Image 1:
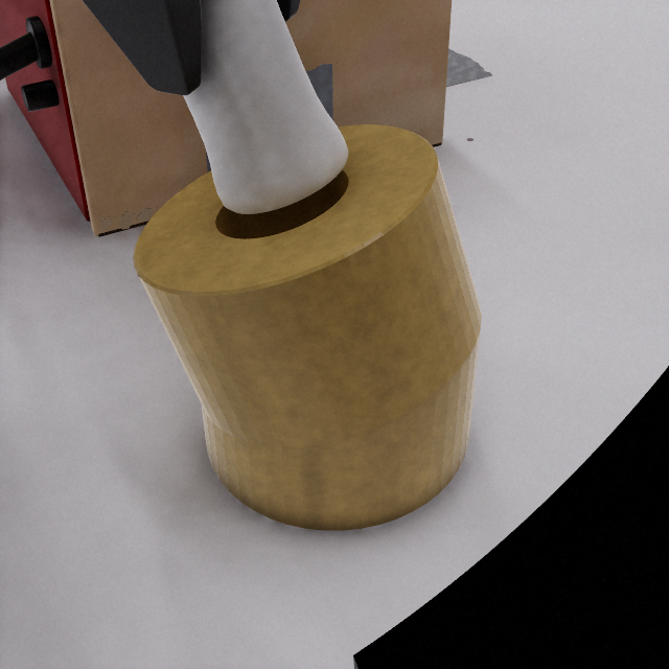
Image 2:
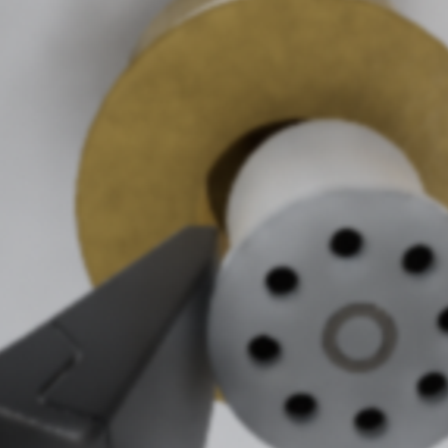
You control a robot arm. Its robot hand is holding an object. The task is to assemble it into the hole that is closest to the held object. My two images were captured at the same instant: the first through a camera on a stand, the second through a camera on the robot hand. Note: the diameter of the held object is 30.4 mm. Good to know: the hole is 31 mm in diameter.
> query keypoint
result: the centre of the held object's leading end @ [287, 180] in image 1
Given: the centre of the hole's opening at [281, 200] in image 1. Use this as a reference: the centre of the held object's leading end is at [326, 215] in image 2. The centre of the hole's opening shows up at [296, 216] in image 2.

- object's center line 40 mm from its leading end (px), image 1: [212, 10]
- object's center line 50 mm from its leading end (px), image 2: [354, 320]
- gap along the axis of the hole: 2.4 mm
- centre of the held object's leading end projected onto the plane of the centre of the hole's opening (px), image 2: [325, 211]
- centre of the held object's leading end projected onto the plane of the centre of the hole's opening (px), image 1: [290, 189]
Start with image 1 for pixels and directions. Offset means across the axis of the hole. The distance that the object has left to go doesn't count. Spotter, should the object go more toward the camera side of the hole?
Yes
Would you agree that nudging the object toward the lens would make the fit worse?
No
